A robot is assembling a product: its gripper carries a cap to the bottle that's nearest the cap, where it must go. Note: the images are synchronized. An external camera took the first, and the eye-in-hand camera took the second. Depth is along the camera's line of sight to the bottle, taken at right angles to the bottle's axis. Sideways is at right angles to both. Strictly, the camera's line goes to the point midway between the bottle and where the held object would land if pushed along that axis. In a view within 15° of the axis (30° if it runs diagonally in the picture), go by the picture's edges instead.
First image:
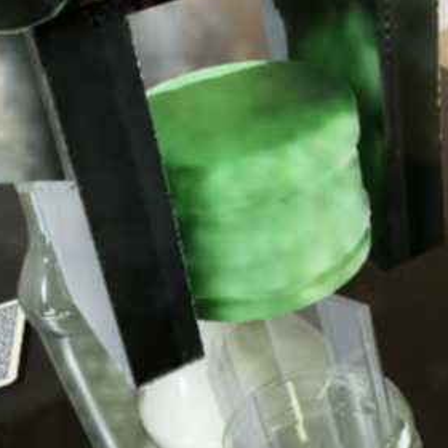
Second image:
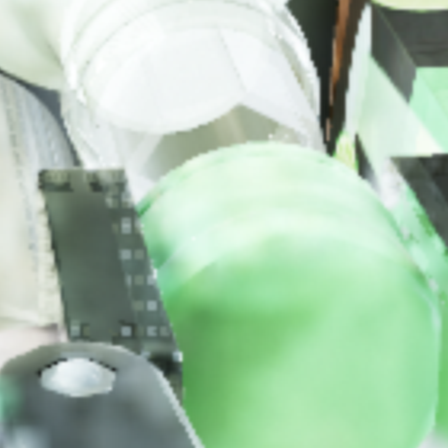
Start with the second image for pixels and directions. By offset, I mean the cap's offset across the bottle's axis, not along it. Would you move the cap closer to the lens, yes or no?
Yes
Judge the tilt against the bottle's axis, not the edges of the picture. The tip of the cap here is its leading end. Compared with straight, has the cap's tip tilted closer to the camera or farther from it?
Farther from the camera.
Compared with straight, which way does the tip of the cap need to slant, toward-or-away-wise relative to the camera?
Toward the camera
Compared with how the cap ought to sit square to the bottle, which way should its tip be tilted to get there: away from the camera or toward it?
Toward it
